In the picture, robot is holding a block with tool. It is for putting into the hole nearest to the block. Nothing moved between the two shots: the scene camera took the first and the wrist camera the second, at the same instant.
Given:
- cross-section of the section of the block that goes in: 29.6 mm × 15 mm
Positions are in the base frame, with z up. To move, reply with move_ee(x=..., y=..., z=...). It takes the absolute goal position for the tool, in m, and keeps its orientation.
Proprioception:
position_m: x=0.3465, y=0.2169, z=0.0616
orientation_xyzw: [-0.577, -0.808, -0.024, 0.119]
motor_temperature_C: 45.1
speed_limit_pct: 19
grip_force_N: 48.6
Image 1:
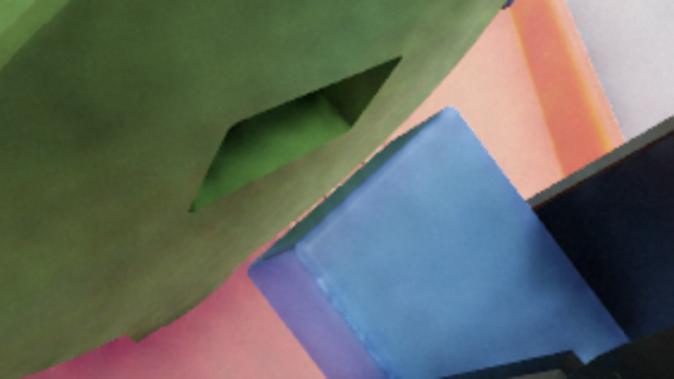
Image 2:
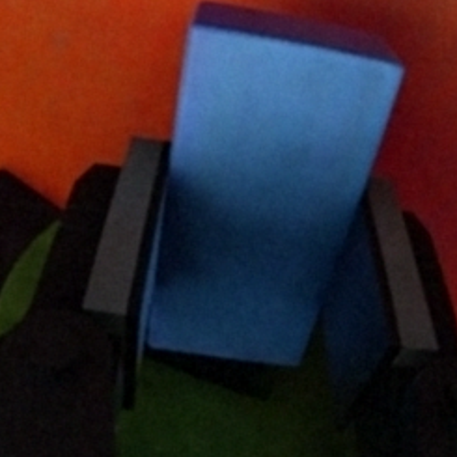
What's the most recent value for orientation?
[-0.577, -0.808, -0.024, 0.119]
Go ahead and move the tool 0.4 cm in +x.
move_ee(x=0.3505, y=0.2169, z=0.0616)
